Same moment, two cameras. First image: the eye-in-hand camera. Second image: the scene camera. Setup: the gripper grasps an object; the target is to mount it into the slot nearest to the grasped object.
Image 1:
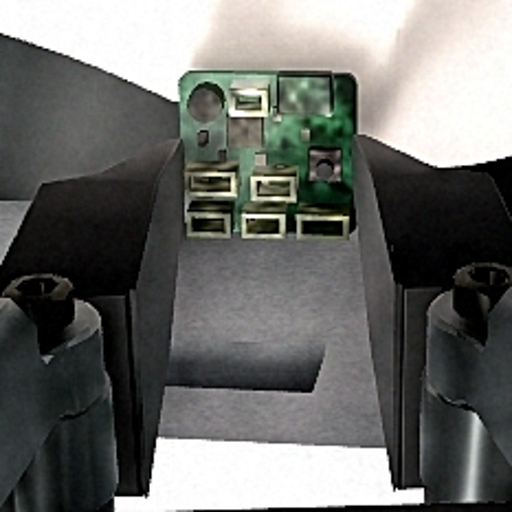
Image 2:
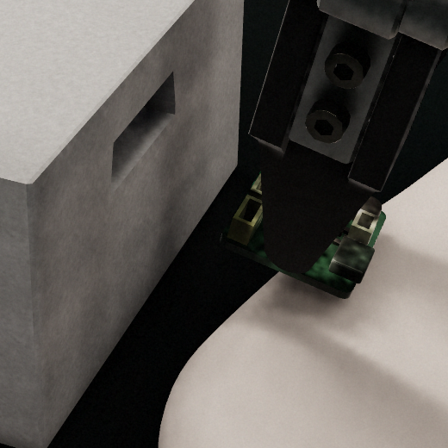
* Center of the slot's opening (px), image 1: [226, 364]
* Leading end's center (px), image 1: [269, 236]
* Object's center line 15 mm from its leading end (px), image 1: [267, 134]
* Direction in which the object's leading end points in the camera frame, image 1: [0.01, 0.94, 0.33]
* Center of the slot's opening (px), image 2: [144, 129]
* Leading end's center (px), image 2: [245, 191]
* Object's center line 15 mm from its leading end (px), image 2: [328, 227]
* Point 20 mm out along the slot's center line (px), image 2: [252, 154]
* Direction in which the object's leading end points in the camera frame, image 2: [-0.91, -0.38, 0.15]
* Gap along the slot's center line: 21 mm
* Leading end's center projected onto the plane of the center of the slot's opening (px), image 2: [128, 164]
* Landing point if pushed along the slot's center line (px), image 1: [275, 351]
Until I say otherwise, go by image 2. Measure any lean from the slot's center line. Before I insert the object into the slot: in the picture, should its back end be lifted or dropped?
Lifted
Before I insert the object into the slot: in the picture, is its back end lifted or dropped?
Dropped
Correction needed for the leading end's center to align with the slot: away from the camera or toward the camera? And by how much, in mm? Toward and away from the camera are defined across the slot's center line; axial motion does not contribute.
4 mm away
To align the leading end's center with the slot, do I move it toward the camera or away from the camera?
Away
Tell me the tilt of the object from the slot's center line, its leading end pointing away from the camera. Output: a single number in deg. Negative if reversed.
-8
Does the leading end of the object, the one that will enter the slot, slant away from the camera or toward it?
toward
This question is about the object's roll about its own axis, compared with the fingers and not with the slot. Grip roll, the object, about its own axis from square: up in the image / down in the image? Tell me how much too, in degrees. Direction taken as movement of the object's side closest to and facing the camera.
7° up
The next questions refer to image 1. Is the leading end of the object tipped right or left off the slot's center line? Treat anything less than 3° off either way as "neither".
neither
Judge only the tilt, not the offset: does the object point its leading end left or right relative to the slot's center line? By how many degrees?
2° left
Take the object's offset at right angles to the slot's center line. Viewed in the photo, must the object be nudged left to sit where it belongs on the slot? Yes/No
Yes
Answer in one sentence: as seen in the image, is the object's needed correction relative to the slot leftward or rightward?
Its needed correction is leftward.
